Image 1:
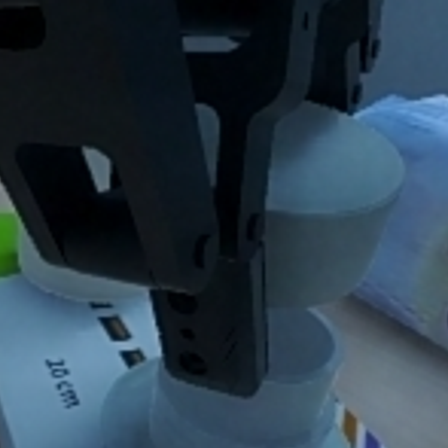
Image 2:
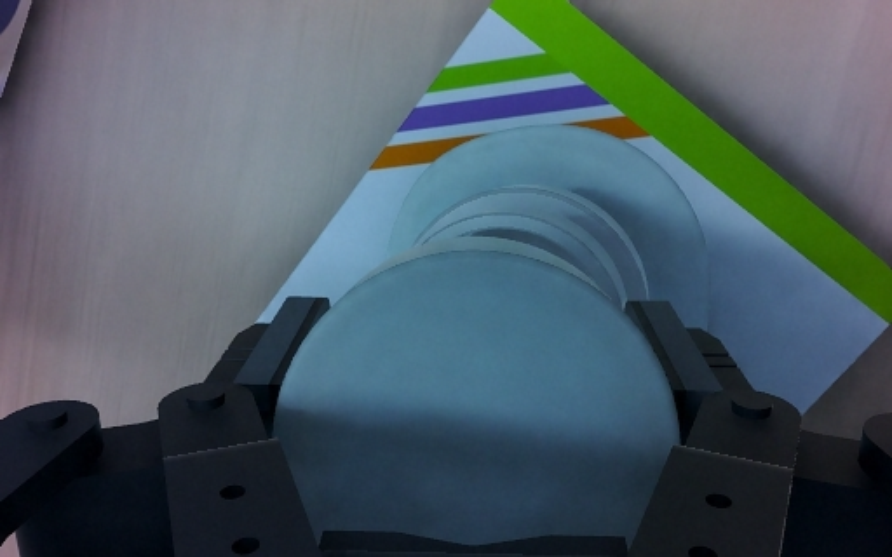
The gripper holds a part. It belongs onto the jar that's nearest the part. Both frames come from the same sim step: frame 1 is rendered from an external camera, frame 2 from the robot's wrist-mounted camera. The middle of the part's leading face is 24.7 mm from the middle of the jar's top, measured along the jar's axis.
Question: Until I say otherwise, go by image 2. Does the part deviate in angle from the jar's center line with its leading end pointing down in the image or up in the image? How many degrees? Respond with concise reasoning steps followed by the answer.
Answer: Leading end at [475, 407]
20 mm back along its center line: [474, 447]
If it were straight, that would be at [446, 448]
The difference has a component of 1.8 px up in the image
At about 7.24 px/mm, that's 1.8 / 7.24 = 0.2 mm
Its tail end leans asin(0.2 / 20) = 1° that way, so its leading end points down in the image
So: 1 degree down
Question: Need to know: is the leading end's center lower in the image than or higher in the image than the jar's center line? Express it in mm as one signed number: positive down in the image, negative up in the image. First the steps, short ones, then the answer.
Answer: Leading end at [475, 407], jar at [501, 334]
Gap along the axis ≈ 24.7 mm
Pushed straight on, it lands at [501, 370]
Its miss has a component of 36.6 px down in the image
Scale that way ≈ 5.42 px/mm
Offset = 36.6 / 5.42 = 6.8 mm
So: 6.8
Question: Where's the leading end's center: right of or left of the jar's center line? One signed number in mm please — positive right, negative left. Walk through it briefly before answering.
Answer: Leading end at [475, 407], jar at [501, 334]
Gap along the axis ≈ 24.7 mm
Pushed straight on, it lands at [501, 370]
Its miss has a component of 0.2 px left
Scale that way ≈ 5.48 px/mm
Offset = 0.2 / 5.48 = 0.0 mm
So: 0.0
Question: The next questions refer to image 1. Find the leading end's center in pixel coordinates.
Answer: [261, 234]
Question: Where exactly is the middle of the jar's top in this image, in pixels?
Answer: [263, 327]
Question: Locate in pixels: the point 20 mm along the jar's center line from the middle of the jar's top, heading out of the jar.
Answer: [282, 260]
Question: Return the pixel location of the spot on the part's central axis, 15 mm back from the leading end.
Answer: [273, 178]
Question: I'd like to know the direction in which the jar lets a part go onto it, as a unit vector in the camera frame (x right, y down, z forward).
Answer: [-0.17, 0.81, 0.57]
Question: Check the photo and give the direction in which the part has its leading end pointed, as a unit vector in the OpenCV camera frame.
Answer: [-0.10, 0.70, 0.71]
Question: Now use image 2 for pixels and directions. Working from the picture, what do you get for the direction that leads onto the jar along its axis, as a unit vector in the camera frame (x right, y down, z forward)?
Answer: [0.22, -0.13, 0.97]
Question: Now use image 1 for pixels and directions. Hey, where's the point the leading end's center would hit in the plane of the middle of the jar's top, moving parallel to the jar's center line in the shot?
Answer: [239, 318]
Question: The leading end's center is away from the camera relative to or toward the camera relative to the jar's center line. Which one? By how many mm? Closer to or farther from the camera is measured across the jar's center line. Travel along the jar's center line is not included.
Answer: 1.4 mm away
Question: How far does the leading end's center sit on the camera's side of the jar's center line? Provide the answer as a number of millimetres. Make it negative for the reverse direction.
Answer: -1.4
